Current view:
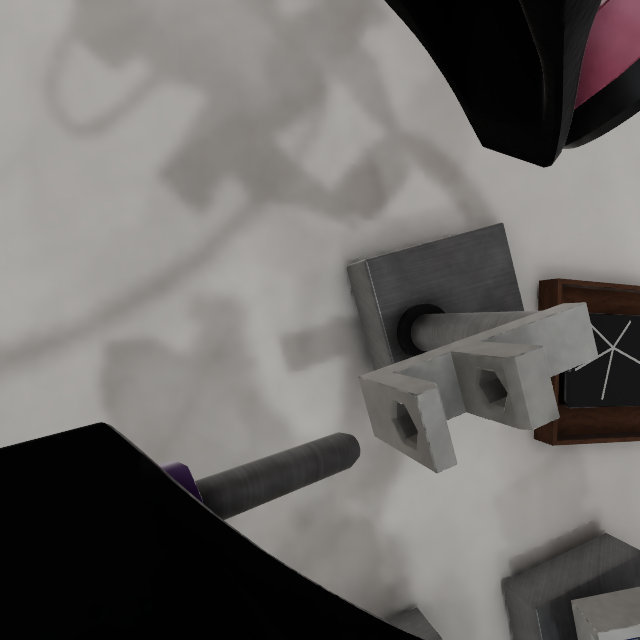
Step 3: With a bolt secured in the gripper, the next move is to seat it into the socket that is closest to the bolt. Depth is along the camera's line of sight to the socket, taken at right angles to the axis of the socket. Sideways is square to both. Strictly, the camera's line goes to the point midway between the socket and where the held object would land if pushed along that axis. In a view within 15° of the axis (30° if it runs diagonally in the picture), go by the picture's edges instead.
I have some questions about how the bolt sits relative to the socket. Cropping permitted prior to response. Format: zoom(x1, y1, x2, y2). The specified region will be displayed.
zoom(190, 320, 470, 600)
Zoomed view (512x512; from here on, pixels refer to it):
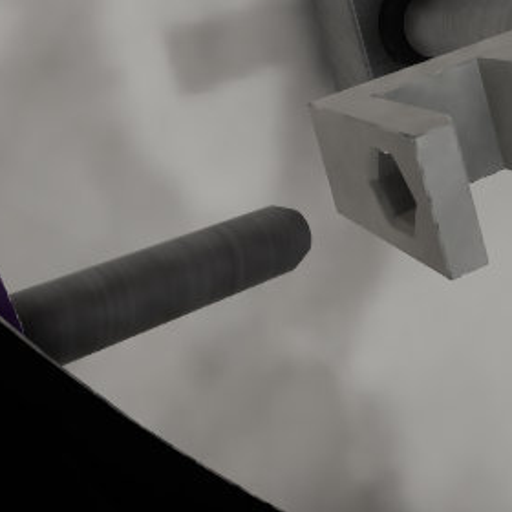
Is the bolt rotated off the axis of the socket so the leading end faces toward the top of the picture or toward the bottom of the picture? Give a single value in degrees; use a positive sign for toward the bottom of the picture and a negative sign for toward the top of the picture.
1
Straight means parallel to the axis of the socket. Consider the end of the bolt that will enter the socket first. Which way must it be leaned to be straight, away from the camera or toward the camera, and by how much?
Toward the camera, 22°
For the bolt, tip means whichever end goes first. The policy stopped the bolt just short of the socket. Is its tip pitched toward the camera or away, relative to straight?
Its tip is pitched away from the camera.
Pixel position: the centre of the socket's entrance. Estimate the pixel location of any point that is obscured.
(390, 190)
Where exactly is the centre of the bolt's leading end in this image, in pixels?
(297, 231)
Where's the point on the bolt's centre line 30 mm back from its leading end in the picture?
(74, 315)
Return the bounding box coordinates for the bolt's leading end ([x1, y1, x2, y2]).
[278, 204, 316, 259]
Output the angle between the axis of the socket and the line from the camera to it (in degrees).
68°
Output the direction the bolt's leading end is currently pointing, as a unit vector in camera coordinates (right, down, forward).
[0.79, -0.10, 0.61]
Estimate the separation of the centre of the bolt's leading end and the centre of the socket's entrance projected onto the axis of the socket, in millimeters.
14 mm
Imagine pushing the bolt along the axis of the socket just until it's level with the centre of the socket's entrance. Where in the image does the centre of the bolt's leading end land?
(391, 192)
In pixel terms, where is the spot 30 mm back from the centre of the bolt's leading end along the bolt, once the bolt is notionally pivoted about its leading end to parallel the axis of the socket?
(57, 329)
